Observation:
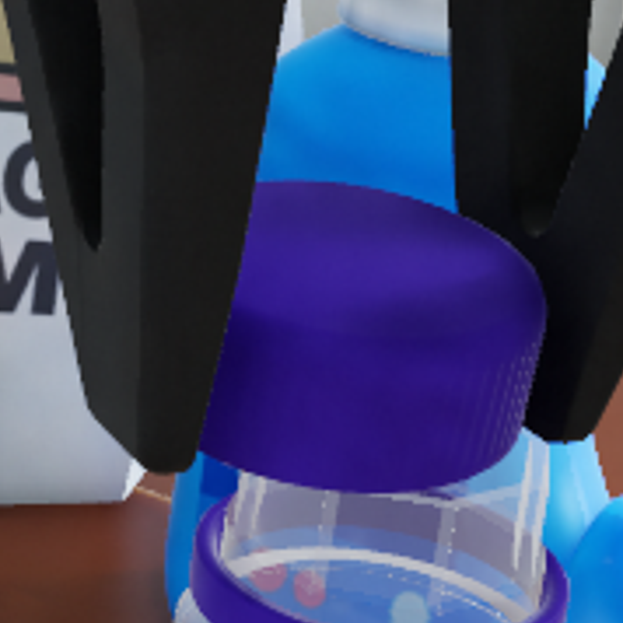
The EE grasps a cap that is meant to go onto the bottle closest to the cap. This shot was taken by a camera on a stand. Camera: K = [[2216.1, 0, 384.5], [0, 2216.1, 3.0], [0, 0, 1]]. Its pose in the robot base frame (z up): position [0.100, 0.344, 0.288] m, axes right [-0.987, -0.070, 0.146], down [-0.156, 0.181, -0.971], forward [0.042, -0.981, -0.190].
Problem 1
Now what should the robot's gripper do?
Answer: Tilt the cap's rear end 7 deg farther from the camera, pivoting on its leading end. Shift the cap 6.0 mm right and 1.8 mm farther from the camera. Then push it straight on.

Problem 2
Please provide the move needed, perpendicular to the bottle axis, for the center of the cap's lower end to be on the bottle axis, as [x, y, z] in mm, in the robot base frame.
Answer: [-6.0, -2.0, 0.0]

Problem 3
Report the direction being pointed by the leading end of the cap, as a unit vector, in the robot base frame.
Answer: [0.02, -0.11, -0.99]

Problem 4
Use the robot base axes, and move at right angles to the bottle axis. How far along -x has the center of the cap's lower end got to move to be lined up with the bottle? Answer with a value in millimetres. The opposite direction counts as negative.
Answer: 6.0

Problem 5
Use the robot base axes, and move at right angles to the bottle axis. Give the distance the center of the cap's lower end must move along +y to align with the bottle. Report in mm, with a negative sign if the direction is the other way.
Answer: -2.0

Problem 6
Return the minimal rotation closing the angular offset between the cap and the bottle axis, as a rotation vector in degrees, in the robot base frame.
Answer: [7, 1, 0]
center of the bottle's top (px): (400,436)
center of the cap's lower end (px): (327,391)
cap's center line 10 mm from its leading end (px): (347,270)
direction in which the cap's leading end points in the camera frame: [-0.16, 0.94, 0.30]
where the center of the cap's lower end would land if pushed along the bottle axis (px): (320,433)
